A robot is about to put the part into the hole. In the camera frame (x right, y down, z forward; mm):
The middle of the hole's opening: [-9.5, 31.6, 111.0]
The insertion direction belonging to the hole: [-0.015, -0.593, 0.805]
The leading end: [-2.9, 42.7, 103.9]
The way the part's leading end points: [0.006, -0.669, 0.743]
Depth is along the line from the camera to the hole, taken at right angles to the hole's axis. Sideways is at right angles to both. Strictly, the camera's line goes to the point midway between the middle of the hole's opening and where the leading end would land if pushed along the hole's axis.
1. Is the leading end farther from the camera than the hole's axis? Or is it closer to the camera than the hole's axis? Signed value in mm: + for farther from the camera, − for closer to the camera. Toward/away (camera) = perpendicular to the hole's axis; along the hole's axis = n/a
+4
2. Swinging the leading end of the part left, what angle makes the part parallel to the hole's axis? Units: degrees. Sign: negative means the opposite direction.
+1
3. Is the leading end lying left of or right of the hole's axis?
right
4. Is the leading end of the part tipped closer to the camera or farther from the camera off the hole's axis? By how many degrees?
6° closer
